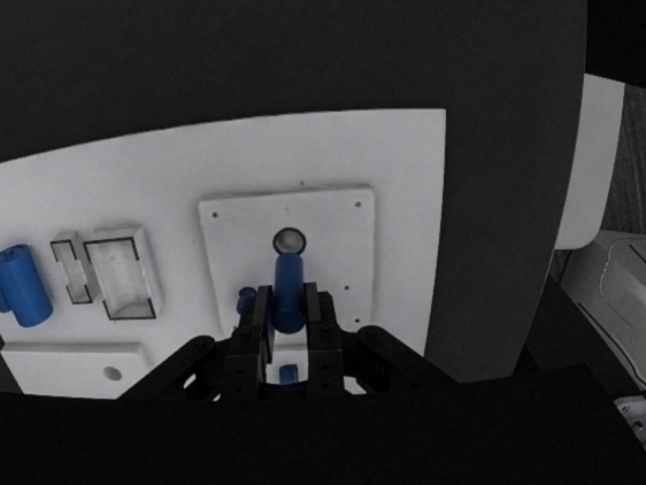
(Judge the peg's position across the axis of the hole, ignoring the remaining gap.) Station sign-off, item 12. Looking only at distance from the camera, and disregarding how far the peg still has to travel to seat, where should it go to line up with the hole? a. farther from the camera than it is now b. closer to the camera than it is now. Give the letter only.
a
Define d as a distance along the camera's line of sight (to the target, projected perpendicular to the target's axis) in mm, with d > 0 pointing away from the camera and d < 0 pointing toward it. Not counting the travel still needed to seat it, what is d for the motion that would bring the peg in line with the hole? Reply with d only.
5.2
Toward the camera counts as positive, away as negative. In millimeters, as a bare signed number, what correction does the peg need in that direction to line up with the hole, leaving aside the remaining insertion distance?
-5.2
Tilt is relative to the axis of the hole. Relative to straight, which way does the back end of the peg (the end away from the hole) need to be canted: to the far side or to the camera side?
Camera side
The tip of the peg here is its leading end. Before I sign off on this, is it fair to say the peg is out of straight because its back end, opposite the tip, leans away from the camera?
Yes
